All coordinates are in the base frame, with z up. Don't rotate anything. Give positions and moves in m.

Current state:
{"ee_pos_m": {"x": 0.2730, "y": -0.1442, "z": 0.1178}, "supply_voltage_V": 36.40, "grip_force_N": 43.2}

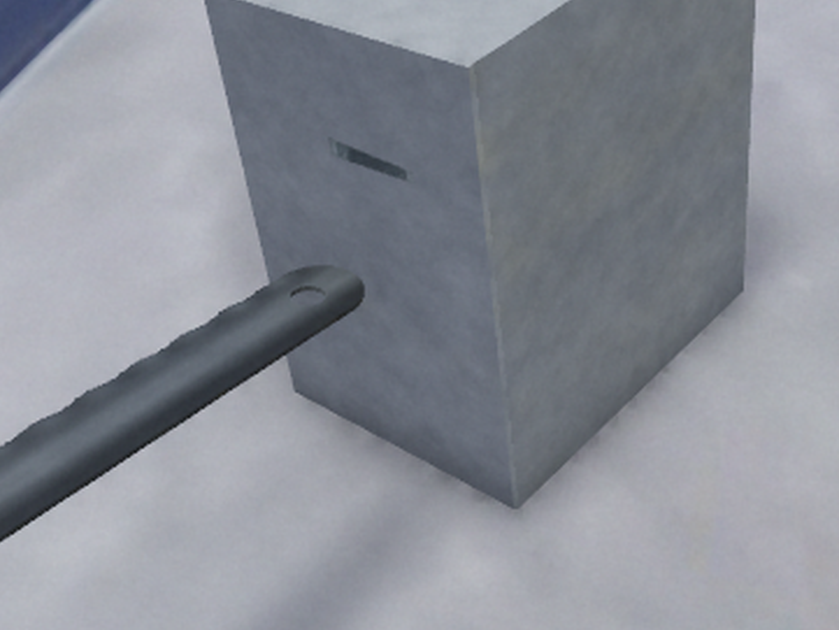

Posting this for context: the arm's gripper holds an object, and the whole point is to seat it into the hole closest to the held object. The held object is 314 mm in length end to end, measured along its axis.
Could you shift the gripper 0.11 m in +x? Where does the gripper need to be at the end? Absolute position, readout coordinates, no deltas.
{"x": 0.3830, "y": -0.1442, "z": 0.1178}
